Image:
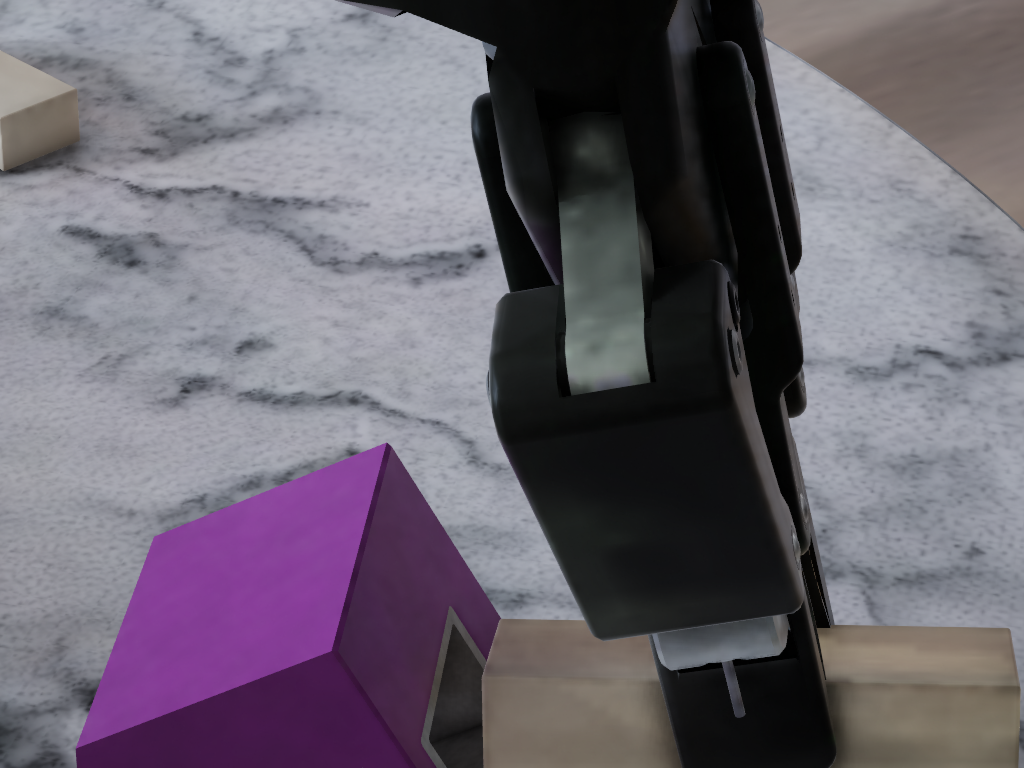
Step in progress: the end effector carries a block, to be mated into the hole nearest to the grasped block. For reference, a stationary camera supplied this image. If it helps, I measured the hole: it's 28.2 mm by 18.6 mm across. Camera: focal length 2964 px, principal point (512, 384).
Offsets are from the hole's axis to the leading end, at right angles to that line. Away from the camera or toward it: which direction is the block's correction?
Away from the camera.
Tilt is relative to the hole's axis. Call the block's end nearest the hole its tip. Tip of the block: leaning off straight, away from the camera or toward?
Toward
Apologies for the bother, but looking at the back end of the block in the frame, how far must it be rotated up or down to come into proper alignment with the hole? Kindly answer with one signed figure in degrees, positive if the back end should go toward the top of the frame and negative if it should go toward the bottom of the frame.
+21°
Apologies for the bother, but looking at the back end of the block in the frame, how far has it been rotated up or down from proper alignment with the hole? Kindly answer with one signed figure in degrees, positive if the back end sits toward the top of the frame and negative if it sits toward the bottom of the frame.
-21°
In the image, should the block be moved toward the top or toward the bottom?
Bottom
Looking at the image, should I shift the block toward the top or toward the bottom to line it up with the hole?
Shift it toward the bottom of the image.
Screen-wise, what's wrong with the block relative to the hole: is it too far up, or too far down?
It's too far up on the screen.
